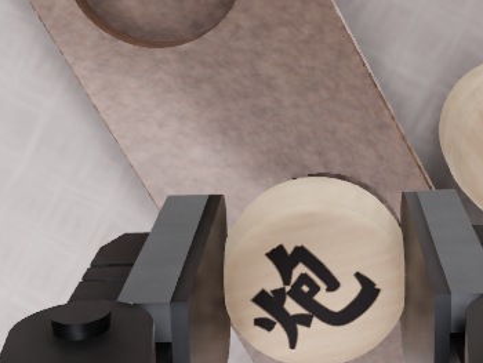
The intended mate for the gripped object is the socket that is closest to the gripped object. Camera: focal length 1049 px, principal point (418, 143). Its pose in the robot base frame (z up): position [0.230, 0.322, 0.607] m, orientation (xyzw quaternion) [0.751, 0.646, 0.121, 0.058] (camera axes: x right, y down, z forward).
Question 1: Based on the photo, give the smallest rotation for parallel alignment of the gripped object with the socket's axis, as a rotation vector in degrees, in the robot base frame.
[-2, -8, 0]

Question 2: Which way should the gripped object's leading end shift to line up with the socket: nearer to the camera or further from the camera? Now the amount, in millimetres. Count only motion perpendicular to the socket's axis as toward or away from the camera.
10.2 mm further

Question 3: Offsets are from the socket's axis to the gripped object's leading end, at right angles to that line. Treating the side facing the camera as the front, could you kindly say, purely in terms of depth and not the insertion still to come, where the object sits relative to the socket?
In front of it

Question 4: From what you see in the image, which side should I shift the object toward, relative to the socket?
The right

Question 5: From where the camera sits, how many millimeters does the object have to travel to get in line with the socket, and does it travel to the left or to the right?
1.1 mm, to the right

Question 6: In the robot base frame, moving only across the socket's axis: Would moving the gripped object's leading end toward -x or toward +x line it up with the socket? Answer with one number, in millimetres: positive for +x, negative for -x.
10.3

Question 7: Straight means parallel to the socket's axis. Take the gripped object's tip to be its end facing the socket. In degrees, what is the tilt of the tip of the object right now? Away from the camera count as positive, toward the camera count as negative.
-8.0°

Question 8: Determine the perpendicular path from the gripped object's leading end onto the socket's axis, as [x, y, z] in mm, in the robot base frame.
[10.3, -0.1, 0.0]

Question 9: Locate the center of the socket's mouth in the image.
(323, 251)

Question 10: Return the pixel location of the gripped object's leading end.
(316, 252)

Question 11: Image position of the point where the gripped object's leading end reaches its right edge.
(402, 247)

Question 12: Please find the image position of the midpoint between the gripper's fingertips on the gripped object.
(314, 284)

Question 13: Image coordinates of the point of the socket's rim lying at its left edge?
(240, 256)

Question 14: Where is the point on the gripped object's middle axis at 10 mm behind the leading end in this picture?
(316, 289)

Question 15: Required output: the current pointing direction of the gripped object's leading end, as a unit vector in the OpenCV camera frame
[-0.09, -0.38, 0.92]

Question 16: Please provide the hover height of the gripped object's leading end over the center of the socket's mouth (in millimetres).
28.1

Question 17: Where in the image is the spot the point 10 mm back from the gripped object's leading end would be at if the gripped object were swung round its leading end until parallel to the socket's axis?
(317, 279)

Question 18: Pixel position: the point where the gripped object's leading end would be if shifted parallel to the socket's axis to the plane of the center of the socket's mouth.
(313, 192)
